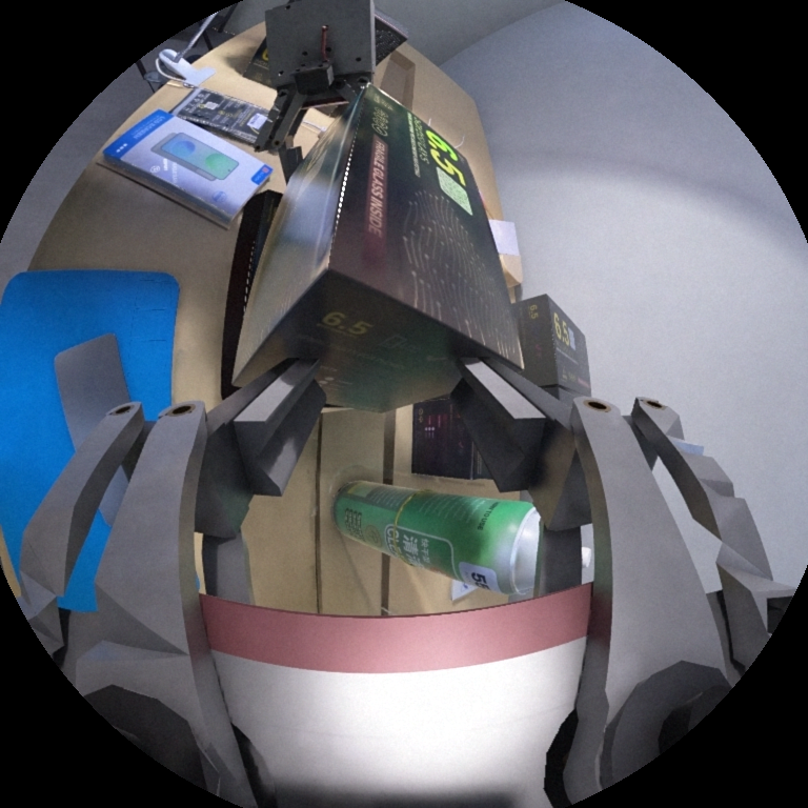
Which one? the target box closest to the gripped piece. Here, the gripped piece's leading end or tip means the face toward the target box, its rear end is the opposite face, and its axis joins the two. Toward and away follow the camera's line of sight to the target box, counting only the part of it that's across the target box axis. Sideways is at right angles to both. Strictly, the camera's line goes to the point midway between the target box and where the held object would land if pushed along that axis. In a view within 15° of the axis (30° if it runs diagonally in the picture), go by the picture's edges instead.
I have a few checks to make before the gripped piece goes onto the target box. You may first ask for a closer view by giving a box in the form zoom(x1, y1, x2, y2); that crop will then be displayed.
zoom(120, 0, 560, 440)
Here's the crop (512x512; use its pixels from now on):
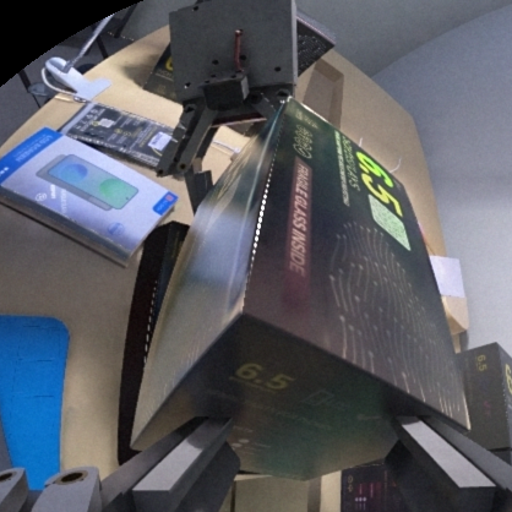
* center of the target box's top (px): (221, 338)
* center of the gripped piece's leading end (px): (240, 321)
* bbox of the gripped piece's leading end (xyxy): [129, 206, 305, 482]
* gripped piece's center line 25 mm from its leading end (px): (264, 297)
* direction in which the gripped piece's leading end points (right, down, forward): [-0.68, 0.21, 0.70]
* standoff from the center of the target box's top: 25.3 mm
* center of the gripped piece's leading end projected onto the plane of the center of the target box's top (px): (221, 338)
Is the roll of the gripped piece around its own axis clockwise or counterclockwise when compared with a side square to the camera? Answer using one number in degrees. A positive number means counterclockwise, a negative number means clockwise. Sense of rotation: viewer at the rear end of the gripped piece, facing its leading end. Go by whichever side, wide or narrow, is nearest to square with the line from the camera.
+28
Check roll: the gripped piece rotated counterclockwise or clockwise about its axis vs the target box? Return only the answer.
clockwise
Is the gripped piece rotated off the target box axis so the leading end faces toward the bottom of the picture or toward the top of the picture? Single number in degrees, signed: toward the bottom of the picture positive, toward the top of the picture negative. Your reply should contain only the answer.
+5
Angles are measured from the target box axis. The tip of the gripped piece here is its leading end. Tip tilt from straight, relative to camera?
6° toward the camera.
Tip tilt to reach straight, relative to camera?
6° away from the camera.
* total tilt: 8 deg
